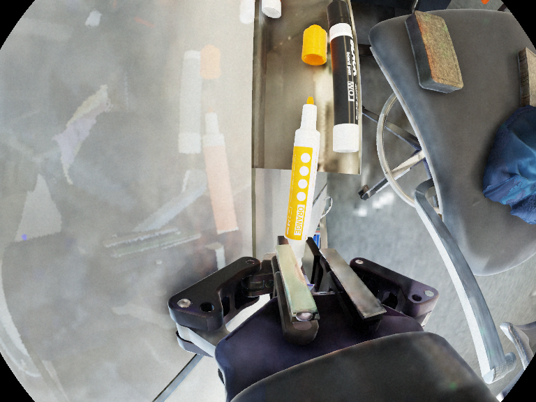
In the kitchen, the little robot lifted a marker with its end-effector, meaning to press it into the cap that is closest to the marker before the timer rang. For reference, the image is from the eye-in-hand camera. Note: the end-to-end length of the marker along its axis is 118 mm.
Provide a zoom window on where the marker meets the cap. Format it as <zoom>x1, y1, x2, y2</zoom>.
<zoom>240, 30, 370, 160</zoom>
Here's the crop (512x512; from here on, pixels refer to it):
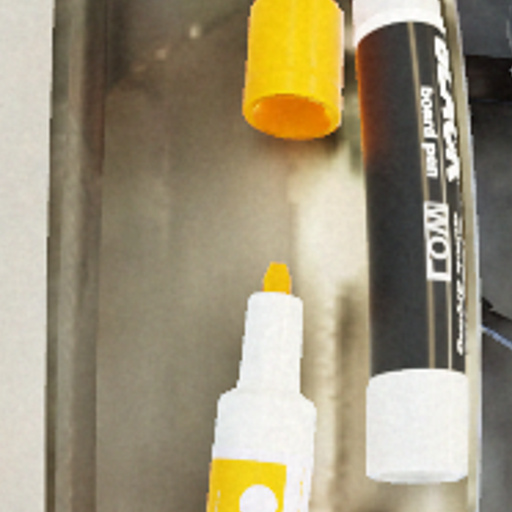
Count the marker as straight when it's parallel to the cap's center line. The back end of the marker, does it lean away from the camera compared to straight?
Yes
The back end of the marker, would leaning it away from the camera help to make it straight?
No
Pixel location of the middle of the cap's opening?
[291, 117]
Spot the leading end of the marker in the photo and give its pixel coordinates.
[278, 264]
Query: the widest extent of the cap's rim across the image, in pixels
76 px
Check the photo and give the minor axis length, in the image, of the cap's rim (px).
36 px
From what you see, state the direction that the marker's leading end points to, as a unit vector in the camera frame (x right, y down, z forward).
[0.08, -0.97, -0.23]
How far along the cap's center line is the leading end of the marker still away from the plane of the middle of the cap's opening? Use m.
0.031 m
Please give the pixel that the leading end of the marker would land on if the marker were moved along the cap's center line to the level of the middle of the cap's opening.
[287, 116]
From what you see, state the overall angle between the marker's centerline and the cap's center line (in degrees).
4.2°
